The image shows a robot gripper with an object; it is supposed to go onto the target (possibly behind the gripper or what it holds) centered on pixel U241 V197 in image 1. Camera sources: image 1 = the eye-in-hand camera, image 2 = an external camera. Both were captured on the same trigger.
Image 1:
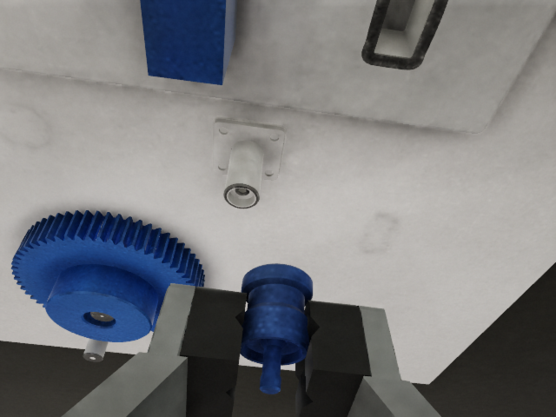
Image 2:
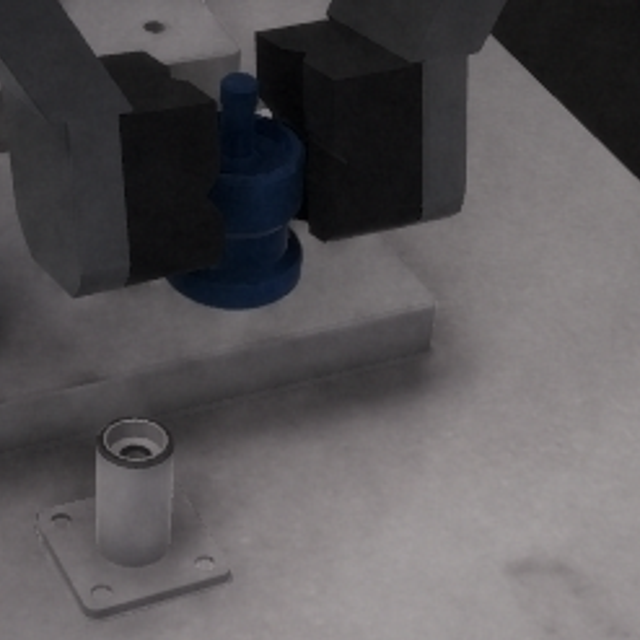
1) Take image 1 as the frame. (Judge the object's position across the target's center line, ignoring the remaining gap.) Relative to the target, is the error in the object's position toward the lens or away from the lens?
Away from the lens
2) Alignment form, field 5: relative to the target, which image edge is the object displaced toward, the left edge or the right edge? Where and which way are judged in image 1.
Right edge
